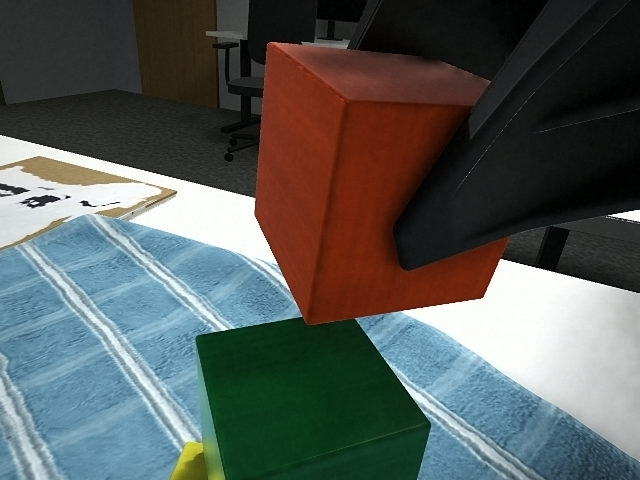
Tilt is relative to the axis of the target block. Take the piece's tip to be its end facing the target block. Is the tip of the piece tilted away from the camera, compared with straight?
Yes
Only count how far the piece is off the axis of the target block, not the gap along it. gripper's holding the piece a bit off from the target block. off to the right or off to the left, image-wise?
to the right
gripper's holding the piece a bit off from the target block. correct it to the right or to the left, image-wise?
to the left
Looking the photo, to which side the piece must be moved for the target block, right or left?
Left
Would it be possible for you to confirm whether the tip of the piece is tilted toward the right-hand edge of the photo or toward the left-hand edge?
It is tilted toward the left-hand edge.
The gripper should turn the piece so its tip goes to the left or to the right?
So the tip goes to the right.
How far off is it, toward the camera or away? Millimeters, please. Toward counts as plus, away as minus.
-22.5 mm
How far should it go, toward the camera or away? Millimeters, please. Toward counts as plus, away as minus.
+22.5 mm
